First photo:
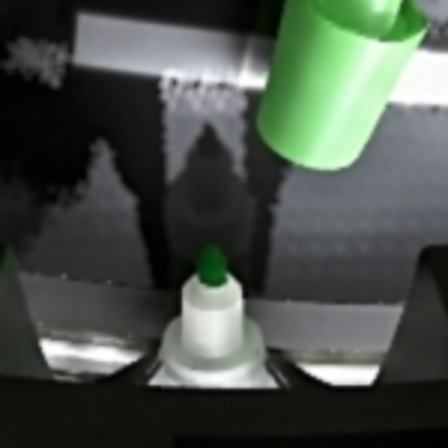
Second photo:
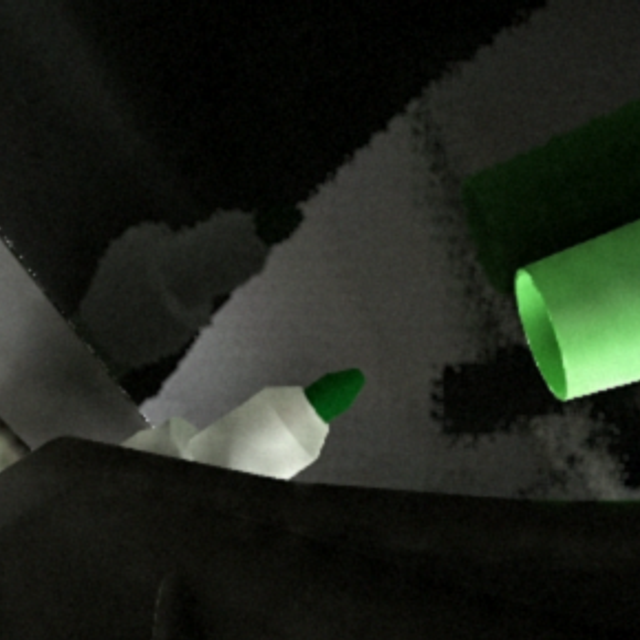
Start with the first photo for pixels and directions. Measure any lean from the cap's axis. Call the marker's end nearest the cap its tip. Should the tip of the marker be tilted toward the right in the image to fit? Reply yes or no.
yes

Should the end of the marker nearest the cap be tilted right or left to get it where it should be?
right

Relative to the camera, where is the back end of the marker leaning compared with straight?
Toward the camera

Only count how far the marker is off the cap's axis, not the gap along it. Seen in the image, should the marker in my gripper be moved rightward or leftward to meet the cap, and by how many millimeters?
Rightward, 7.1 mm

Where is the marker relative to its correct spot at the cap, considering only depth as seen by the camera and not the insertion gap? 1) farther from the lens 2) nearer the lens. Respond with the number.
2
